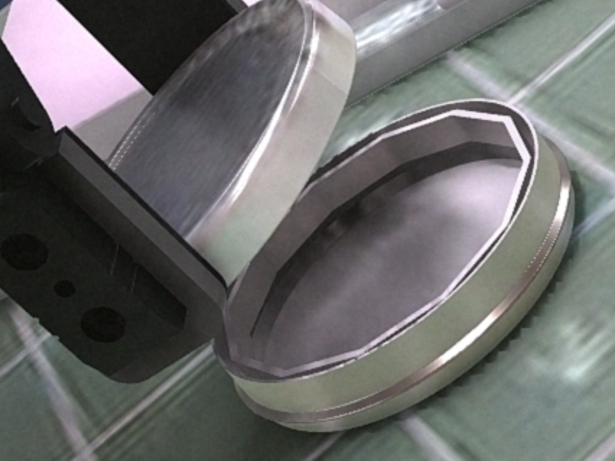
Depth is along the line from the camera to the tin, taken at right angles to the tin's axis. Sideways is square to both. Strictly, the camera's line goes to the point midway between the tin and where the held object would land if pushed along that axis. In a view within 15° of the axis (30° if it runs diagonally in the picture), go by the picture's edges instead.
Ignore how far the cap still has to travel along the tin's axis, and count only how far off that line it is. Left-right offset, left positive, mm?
14.2 mm
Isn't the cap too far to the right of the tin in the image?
No
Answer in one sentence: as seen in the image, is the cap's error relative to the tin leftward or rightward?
Its error is leftward.
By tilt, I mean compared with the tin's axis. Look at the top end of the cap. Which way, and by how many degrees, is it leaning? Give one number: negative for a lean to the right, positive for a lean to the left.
+14°
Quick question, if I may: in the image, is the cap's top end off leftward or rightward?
It is off 14° leftward.
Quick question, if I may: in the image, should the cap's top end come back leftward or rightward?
It should come back 14° rightward.
